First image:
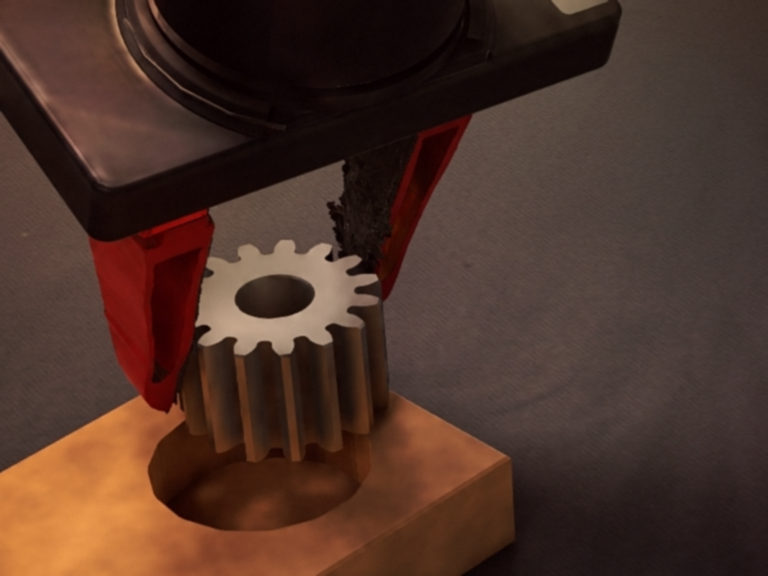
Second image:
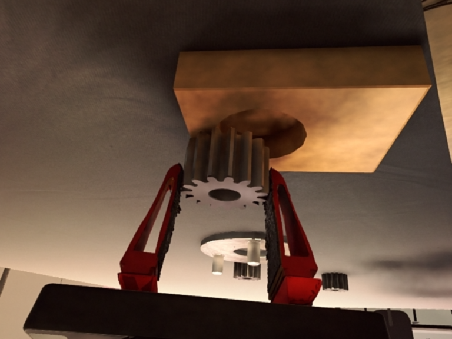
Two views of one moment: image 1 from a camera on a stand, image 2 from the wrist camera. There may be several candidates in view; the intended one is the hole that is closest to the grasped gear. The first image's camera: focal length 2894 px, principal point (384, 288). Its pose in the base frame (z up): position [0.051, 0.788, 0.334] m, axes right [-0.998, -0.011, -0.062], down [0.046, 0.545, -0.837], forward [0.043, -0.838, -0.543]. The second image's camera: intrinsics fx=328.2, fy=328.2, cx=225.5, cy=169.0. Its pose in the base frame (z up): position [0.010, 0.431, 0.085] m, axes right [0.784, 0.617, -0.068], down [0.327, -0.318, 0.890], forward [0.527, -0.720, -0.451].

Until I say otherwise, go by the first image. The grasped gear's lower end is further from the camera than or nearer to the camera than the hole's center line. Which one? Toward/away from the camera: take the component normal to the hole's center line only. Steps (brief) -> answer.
The first image: leading end at (286, 401), hole at (260, 462)
The second image: leading end at (227, 149), hole at (259, 137)
Let g be the gap along the axis, d the offset away from the first image's camera, and s the offset to the right in the first image
s ≈ 6.3 mm
In the first image it looks 11.6 mm out along the axis: 0.81 g + 0.59 d = 11.6
In the second image it looks -16.3 mm across the axis (right is positive): -0.6 d - 0.8 s = -16.3
Solving: g = 0.7 mm, d = 18.8 mm
Answer: Further
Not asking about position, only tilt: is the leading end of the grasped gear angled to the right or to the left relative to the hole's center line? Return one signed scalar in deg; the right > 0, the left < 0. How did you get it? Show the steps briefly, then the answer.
Leading end at (286, 401)
20 mm back along its center line: (277, 318)
If it were straight, that would be at (277, 318)
The difference has a component of 0.7 px to the left
At about 5.07 px/mm, that's 0.7 / 5.07 = 0.1 mm
Its rear end leans asin(0.1 / 20) = 0° that way
Answer: 0
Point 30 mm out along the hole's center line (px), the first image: (246, 335)
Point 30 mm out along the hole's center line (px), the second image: (258, 194)
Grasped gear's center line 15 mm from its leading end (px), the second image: (225, 175)
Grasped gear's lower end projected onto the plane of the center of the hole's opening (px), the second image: (227, 148)
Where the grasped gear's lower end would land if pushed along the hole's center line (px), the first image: (286, 404)
